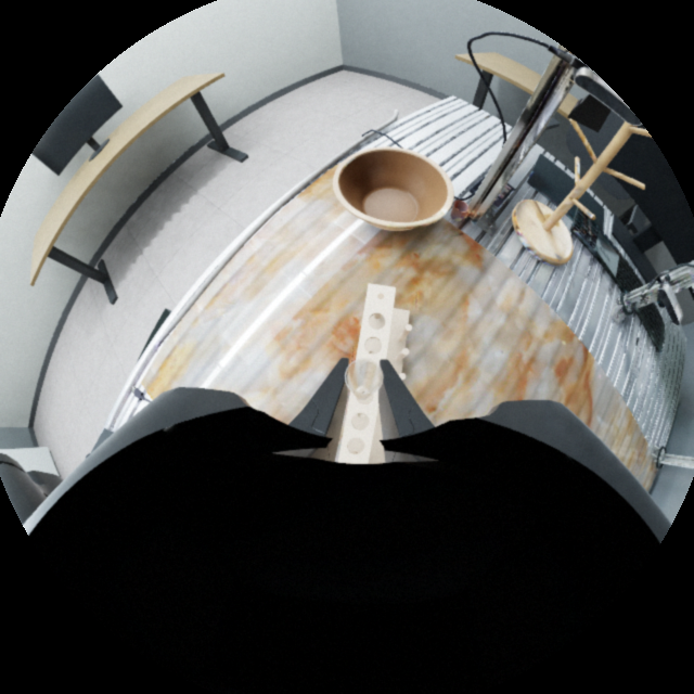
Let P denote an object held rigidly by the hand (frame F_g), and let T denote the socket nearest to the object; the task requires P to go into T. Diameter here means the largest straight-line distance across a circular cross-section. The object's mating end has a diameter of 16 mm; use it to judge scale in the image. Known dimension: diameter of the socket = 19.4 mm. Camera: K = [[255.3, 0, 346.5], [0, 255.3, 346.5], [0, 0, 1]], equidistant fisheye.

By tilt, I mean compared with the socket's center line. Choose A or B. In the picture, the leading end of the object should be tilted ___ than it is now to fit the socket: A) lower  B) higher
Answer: B
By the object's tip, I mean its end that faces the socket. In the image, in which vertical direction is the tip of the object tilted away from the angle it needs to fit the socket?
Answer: Down
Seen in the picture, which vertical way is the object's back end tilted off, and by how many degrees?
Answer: Up, 3°
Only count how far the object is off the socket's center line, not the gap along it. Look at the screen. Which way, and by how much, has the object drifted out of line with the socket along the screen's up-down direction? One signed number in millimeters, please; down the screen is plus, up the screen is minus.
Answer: -3.8 mm
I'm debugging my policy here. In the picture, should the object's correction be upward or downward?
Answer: Downward
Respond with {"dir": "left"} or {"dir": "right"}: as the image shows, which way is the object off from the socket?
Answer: {"dir": "left"}
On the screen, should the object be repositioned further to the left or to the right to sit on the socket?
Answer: It should be repositioned further to the right.
